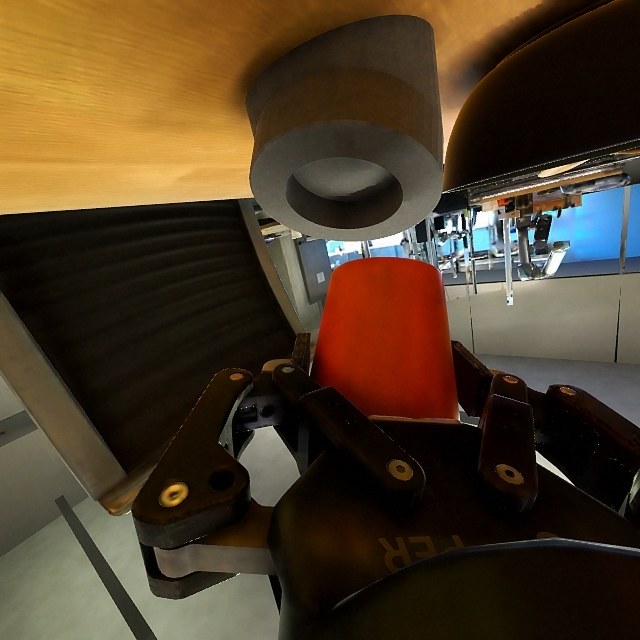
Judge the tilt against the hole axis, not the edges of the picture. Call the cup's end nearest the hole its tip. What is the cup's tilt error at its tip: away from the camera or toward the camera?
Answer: The tip is off by 4.6° toward the camera.

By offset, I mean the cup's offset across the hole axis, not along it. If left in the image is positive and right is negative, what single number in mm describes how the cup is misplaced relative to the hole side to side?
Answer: -26 mm

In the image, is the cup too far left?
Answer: No

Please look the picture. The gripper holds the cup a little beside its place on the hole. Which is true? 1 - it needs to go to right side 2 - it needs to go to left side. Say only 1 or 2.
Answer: 2
